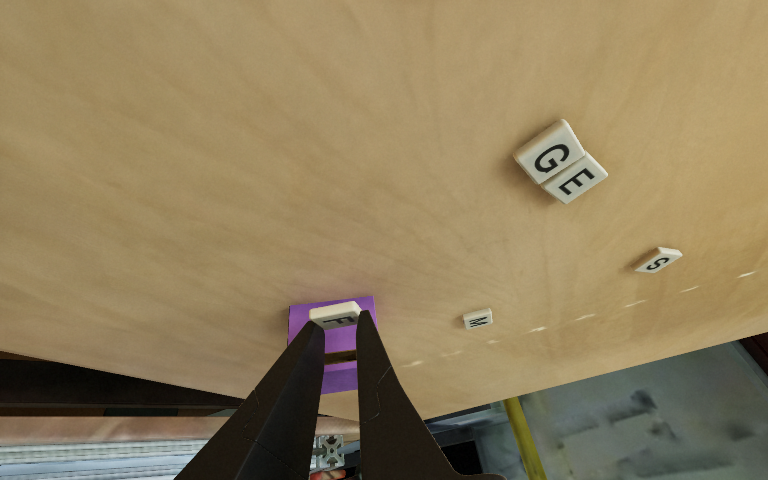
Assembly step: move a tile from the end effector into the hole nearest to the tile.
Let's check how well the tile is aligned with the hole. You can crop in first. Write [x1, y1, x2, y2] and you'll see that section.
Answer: [290, 270, 400, 380]
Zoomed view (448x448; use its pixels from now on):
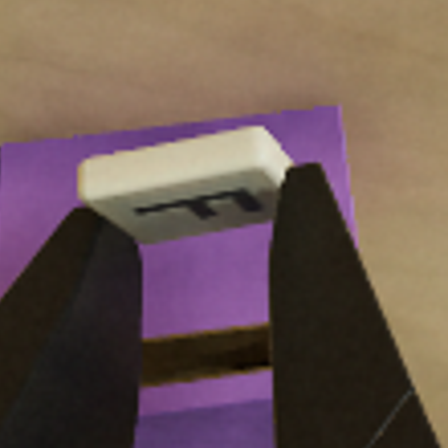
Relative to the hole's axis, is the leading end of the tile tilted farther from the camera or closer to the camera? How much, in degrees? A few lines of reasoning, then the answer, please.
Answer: Leading end at [225, 213]
10 mm back along its center line: [196, 187]
If it were straight, that would be at [215, 169]
The difference has a component of 10.3 px closer to the camera
At about 9.12 px/mm, that's 10.3 / 9.12 = 1.1 mm
Its rear end leans asin(1.1 / 10) = 6° that way, so its leading end points farther from the camera
So: 6° farther
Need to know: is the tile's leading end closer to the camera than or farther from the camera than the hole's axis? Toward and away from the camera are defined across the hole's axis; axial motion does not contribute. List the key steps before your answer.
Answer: Leading end at [225, 213], hole at [203, 355]
Gap along the axis ≈ 26.9 mm
Pushed straight in, it lands at [246, 310]
Its miss has a component of 29.1 px farther from the camera
Scale that way ≈ 8.14 px/mm
Offset = 29.1 / 8.14 = 3.6 mm
So: Farther
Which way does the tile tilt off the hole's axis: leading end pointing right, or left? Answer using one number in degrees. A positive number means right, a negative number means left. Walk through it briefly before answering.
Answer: Leading end at [225, 213]
10 mm back along its center line: [196, 187]
If it were straight, that would be at [215, 169]
The difference has a component of 22.7 px left
At about 10.29 px/mm, that's 22.7 / 10.29 = 2.2 mm
Its rear end leans asin(2.2 / 10) = 13° that way, so its leading end points right
So: 13
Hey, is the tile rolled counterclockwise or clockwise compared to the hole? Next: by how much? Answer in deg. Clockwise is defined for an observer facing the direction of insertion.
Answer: 1° clockwise
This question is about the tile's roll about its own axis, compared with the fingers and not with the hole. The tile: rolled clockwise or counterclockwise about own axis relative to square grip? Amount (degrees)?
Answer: 1° counterclockwise
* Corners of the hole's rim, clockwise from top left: [121, 345], [283, 324], [287, 364], [121, 386]
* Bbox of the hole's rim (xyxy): [121, 324, 287, 386]
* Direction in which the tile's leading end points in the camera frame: [0.18, 0.47, 0.86]
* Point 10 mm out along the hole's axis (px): [194, 323]
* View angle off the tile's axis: 22°
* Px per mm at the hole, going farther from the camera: 8.3
